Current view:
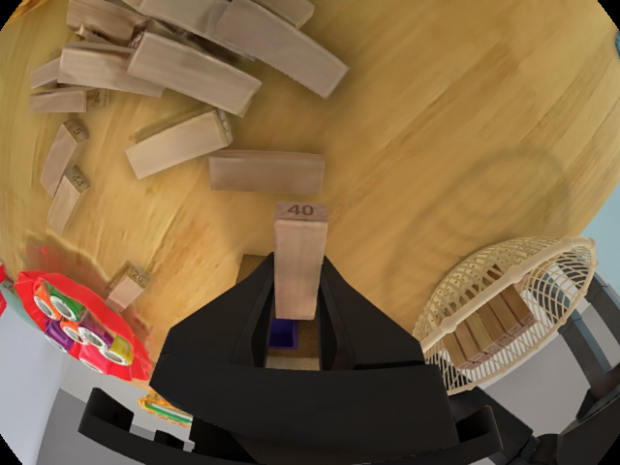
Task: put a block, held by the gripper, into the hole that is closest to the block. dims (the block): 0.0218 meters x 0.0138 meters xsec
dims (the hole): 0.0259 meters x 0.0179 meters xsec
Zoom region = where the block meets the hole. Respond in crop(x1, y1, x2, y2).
crop(160, 170, 360, 370)
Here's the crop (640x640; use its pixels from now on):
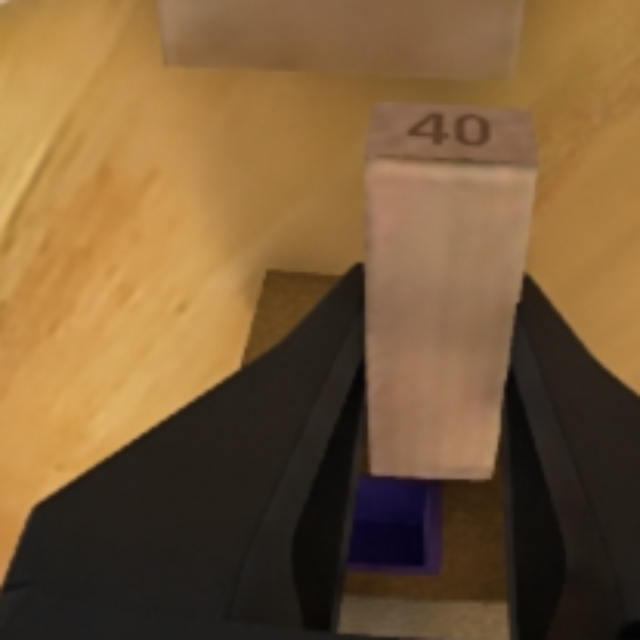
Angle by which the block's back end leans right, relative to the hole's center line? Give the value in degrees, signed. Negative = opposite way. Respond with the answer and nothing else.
-1.9
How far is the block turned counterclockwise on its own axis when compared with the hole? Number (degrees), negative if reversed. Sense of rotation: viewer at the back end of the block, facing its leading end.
-0.5
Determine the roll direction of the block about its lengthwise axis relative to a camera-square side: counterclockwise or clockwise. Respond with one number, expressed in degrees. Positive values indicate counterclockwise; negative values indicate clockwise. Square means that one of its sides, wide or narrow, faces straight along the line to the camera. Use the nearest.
1.2
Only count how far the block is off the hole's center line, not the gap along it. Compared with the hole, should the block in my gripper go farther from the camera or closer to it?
It should go closer to the camera.
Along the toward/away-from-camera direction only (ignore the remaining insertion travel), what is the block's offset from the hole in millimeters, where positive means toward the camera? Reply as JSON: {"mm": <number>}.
{"mm": -12.4}
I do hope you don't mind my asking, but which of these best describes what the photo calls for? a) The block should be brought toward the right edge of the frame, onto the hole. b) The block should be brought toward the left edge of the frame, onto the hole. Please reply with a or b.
b
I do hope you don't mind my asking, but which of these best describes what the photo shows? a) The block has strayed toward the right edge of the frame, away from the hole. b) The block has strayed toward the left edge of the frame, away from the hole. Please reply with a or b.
a
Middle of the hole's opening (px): (354, 520)
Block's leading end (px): (431, 448)
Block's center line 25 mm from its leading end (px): (437, 354)
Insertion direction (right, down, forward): [-0.11, 0.82, 0.55]
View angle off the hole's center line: 33.2°
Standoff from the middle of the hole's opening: 6.6 mm
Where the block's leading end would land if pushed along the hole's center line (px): (429, 470)
